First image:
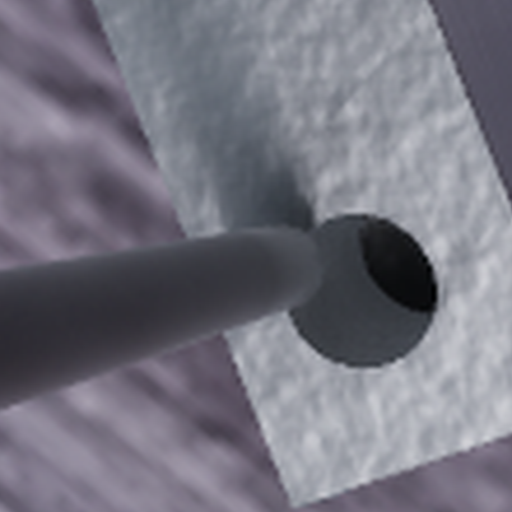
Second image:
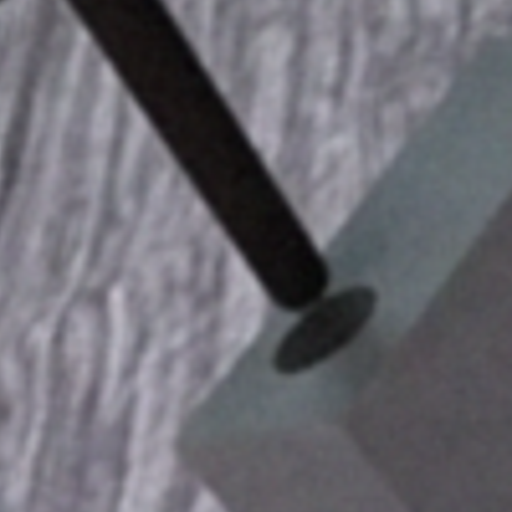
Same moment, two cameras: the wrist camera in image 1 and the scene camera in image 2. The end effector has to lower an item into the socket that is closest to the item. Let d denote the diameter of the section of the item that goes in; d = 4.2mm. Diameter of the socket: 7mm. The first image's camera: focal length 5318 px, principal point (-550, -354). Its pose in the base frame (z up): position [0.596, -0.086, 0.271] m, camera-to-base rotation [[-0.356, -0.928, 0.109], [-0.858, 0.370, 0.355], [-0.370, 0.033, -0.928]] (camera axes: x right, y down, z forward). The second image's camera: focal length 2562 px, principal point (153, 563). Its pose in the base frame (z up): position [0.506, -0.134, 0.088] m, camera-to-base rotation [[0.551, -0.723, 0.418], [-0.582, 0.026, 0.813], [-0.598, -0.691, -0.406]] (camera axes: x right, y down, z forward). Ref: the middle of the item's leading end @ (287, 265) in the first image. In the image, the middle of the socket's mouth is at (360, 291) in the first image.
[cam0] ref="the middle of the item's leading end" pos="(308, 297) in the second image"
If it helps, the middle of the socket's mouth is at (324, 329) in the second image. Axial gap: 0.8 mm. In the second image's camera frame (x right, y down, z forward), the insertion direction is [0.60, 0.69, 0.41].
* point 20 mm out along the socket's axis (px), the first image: (258, 360)
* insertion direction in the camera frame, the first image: [0.37, -0.03, 0.93]
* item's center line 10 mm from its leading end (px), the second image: (215, 153)
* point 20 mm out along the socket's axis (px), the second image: (105, 50)
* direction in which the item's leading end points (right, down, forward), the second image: [0.54, 0.75, 0.39]
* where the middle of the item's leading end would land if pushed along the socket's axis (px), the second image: (316, 307)
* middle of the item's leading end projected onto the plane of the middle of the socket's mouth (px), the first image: (291, 263)
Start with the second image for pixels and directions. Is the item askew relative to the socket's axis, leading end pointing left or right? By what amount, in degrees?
left, 5°
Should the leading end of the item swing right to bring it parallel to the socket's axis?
yes
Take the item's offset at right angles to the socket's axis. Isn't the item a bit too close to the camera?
No
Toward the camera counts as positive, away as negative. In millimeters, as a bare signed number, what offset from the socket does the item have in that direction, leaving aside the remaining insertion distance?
-3
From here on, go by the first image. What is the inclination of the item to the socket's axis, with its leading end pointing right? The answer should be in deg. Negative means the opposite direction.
0
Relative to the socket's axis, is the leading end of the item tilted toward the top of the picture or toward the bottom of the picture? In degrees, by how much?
down, 5°
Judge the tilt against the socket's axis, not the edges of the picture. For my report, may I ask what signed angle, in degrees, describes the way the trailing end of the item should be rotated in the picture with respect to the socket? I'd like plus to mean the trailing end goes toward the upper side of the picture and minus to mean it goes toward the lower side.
-5°
